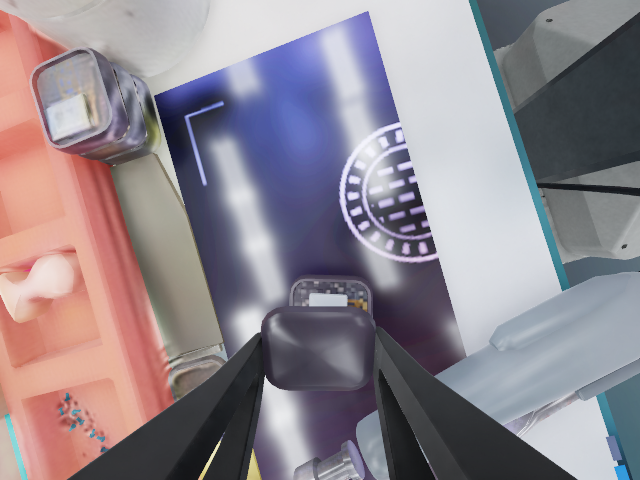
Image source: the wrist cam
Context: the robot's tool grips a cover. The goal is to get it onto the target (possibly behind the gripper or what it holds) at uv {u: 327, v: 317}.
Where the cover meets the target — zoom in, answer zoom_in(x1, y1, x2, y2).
zoom_in(220, 240, 420, 440)
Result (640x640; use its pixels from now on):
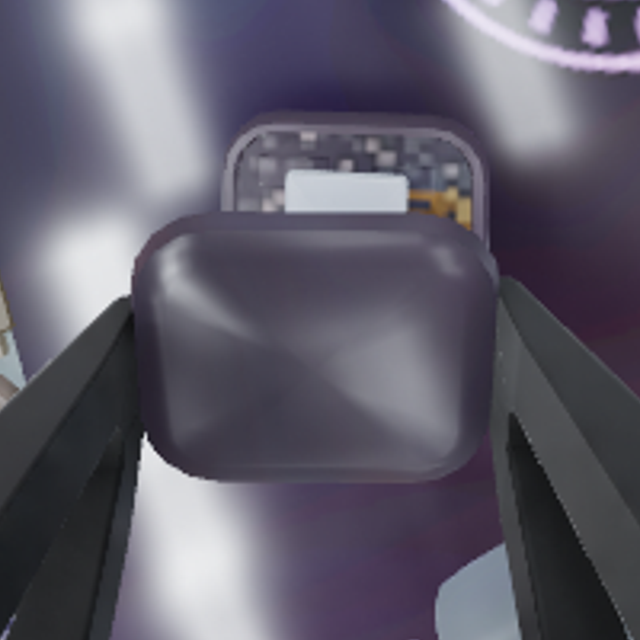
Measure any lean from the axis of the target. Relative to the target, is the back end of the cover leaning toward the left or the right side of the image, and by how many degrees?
Toward the right side, 10 degrees
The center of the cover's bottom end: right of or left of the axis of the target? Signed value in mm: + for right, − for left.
0.0
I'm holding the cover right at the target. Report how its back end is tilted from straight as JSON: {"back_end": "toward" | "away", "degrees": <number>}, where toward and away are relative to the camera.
{"back_end": "away", "degrees": 12}
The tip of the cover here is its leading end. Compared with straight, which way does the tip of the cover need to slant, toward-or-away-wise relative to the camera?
Away from the camera
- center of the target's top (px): (343, 248)
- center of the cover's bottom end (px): (315, 344)
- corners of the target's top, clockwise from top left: (284, 171), (408, 178), (404, 327), (280, 317)
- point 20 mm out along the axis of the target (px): (330, 292)
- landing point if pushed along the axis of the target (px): (344, 246)
